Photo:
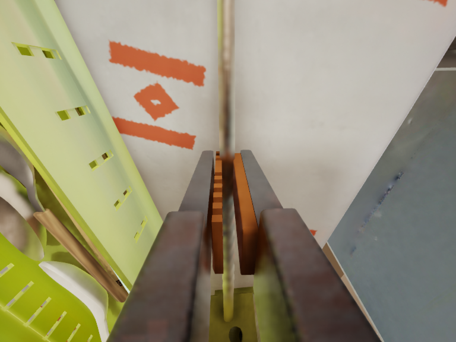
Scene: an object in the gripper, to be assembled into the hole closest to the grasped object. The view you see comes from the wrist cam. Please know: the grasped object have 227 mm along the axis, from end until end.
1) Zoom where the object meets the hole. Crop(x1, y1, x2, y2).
crop(160, 242, 260, 342)
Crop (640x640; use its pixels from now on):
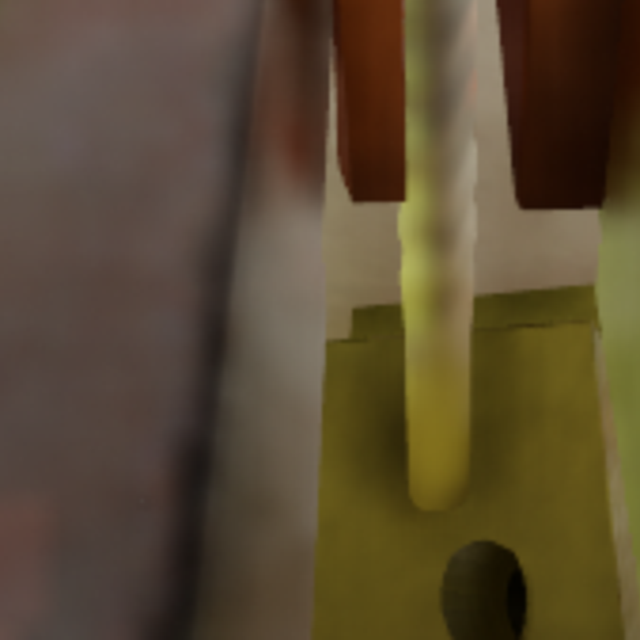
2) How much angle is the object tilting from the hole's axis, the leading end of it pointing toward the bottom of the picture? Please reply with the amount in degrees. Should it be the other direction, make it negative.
+23
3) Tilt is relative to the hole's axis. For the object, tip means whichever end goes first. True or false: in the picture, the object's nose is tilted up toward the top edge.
False
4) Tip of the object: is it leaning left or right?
Left.
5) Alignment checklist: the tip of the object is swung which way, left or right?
left
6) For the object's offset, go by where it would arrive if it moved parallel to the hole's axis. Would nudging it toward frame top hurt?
Yes
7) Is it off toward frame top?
Yes
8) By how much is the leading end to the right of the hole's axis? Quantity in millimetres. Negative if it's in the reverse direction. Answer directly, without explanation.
-3.2
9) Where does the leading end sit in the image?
(439, 481)
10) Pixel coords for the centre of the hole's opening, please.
(484, 597)
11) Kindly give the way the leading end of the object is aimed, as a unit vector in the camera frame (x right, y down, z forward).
[0.00, 0.91, 0.42]
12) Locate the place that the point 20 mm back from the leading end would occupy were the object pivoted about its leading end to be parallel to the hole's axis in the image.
(387, 457)
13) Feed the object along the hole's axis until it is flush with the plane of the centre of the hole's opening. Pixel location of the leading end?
(446, 484)
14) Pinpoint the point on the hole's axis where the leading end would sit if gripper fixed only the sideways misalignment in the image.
(478, 596)
